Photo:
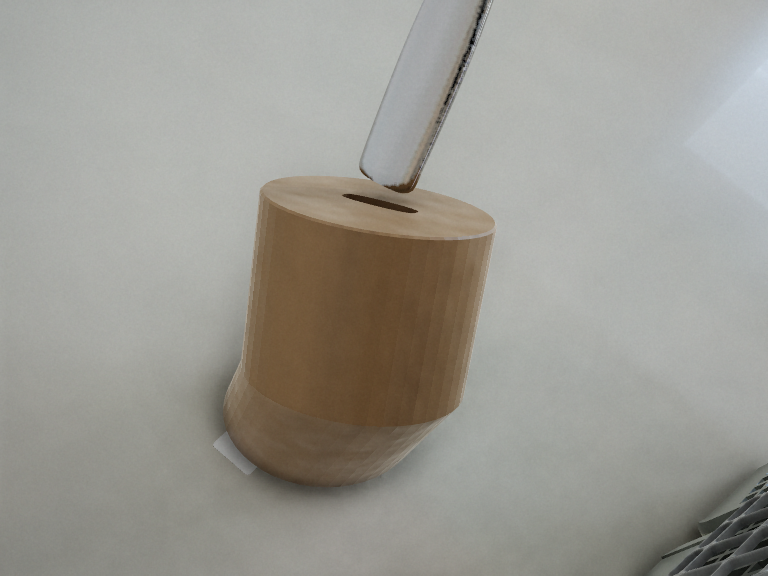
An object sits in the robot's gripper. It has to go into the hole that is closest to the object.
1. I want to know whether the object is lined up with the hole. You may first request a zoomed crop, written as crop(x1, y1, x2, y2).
crop(250, 0, 570, 320)
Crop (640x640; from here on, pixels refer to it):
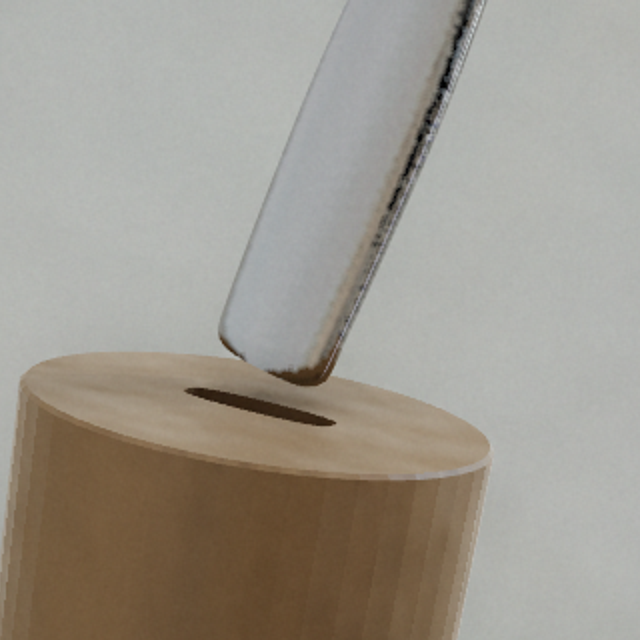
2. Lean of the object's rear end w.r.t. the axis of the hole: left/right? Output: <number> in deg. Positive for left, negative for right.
-13
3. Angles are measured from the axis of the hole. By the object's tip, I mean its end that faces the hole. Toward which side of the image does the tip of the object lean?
Left
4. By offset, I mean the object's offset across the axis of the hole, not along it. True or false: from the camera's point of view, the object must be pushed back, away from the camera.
False
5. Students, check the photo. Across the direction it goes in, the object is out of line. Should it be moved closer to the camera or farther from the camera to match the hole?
Closer
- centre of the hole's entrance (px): [259, 406]
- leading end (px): [265, 368]
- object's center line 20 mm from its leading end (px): [320, 235]
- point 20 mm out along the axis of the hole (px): [281, 260]
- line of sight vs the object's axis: 79°
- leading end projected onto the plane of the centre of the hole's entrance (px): [262, 392]
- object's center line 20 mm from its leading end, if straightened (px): [287, 226]
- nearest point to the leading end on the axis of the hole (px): [263, 381]
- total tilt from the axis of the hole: 13°
